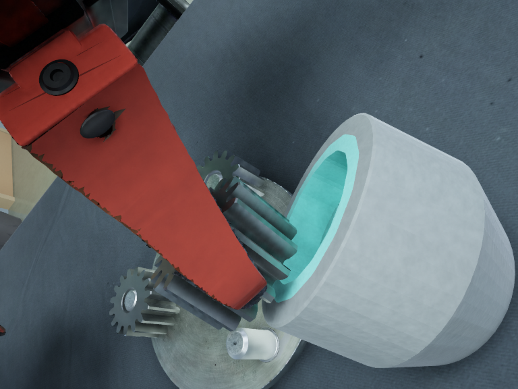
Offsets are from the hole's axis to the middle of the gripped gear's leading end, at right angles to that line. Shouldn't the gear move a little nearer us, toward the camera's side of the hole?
Yes
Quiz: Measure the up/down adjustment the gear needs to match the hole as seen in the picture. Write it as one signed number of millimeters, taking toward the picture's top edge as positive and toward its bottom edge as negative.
+24.7 mm
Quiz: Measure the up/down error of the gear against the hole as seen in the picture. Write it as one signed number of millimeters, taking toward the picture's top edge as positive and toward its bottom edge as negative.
-24.7 mm
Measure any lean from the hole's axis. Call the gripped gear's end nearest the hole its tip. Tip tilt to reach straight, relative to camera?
16° toward the camera.
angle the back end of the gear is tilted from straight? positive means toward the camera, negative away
+16°
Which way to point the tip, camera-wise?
Toward the camera.
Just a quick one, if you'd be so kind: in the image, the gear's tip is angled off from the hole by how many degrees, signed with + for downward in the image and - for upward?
+13°
